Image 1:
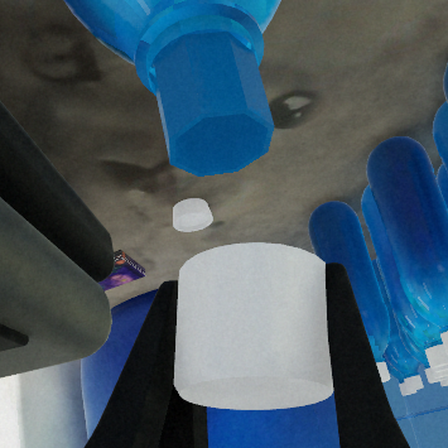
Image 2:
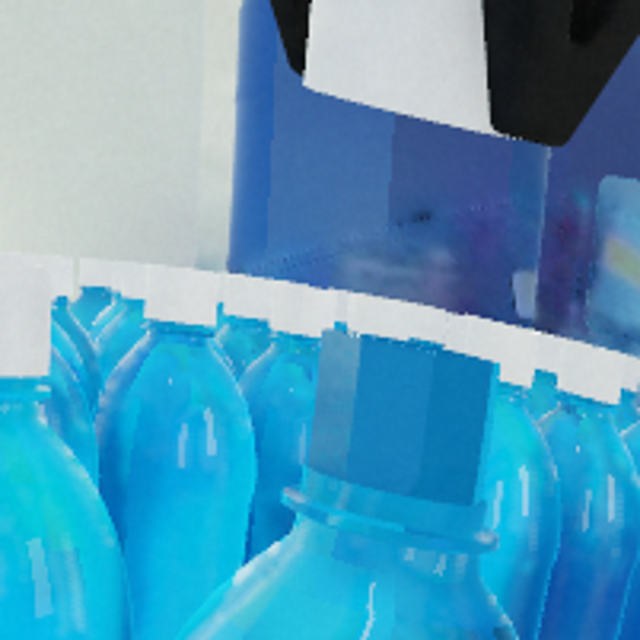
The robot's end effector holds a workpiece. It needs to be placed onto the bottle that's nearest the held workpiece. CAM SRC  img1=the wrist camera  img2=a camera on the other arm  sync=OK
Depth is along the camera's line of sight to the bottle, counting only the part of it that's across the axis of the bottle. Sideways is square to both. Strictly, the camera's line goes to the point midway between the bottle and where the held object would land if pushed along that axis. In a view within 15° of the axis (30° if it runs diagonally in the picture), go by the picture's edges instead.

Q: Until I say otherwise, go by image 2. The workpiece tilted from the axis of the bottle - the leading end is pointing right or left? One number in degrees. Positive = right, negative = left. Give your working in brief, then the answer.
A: Leading end at (419, 108)
10 mm back along its center line: (428, 41)
If it were straight, that would be at (422, 41)
The difference has a component of 5.5 px right
At about 7.75 px/mm, that's 5.5 / 7.75 = 0.7 mm
Its tail end leans asin(0.7 / 10) = 4° that way, so its leading end points left
So: -4
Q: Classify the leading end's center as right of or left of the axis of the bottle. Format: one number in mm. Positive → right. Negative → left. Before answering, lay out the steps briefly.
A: Leading end at (419, 108), bottle at (413, 344)
Gap along the axis ≈ 34.1 mm
Pushed straight on, it lands at (399, 342)
Its miss has a component of 13.6 px left
Scale that way ≈ 7.34 px/mm
Offset = 13.6 / 7.34 = 1.9 mm
So: -1.9
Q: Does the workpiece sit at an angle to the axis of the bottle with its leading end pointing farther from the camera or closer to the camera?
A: Farther
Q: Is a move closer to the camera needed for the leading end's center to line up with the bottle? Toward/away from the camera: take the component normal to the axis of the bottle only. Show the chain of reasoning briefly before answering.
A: Image 2: leading end at (419, 108), bottle at (413, 344)
Image 1: leading end at (254, 279), bottle at (221, 145)
Let g be the gap along the axis, d the offset away from image 2's camera, and s the offset to the right in image 2
s ≈ -1.9 mm
In image 2 it looks 34.0 mm out along the axis: 1.0 g + 0.03 d = 34.0
In image 1 it looks 0.3 mm across the axis (right is positive): 0.68 d - 0.73 s = 0.3
Solving: g = 34.0 mm, d = -1.6 mm
So: No
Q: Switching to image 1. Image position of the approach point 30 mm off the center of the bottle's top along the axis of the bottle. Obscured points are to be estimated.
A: (249, 265)
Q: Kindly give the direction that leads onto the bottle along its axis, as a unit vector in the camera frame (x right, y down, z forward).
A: [-0.21, -0.93, 0.29]
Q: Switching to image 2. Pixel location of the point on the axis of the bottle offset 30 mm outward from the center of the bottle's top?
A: (431, 140)
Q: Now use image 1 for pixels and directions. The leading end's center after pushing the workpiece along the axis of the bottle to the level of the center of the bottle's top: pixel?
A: (220, 139)
